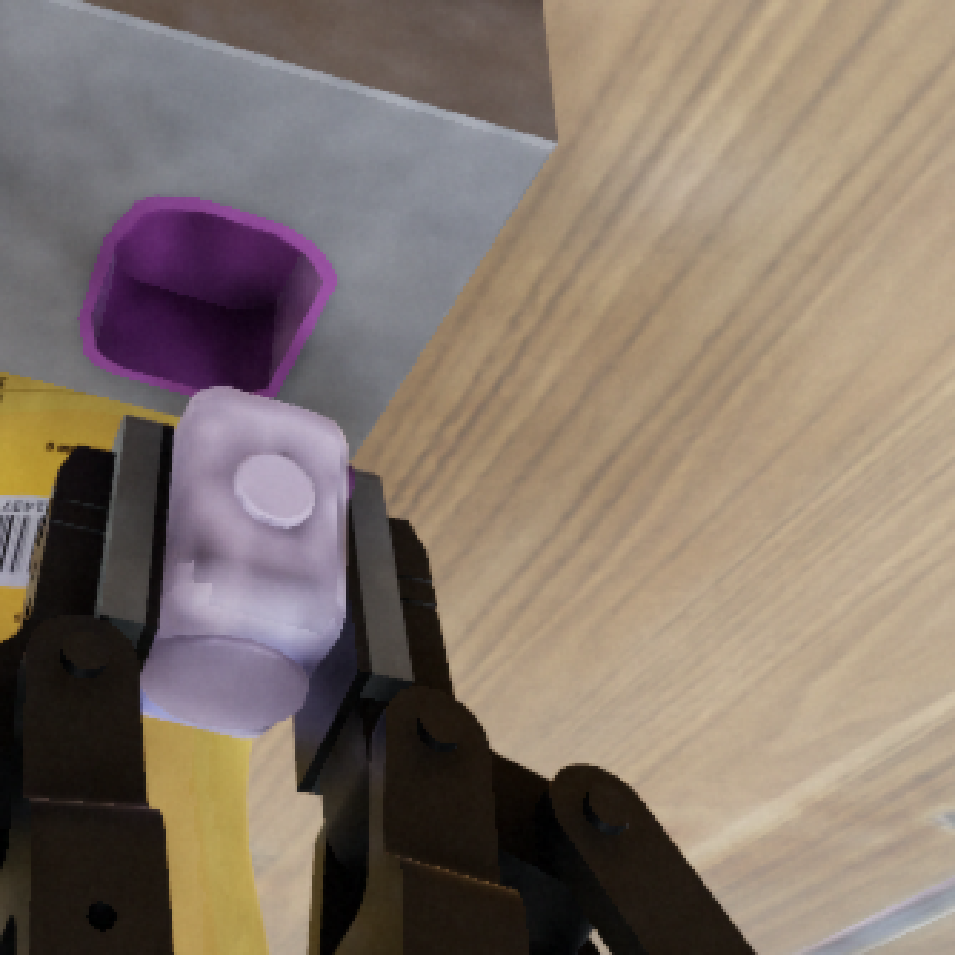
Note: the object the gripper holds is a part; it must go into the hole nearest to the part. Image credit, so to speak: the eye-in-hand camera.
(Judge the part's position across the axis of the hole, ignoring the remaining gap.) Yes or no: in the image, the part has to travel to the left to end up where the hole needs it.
Yes
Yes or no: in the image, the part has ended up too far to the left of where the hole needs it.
No
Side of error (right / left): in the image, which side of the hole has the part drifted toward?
Right
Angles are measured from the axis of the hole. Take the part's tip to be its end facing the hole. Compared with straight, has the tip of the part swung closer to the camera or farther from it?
farther
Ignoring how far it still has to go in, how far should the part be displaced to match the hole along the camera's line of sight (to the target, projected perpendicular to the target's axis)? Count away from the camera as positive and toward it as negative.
-1.9 mm
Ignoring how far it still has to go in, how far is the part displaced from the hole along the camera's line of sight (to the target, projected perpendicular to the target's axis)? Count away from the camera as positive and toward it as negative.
+1.9 mm
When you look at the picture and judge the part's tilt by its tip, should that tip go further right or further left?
The tip should go further right.
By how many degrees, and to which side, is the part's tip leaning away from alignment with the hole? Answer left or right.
2 degrees, left
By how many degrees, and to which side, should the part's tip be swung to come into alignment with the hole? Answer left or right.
2 degrees, right
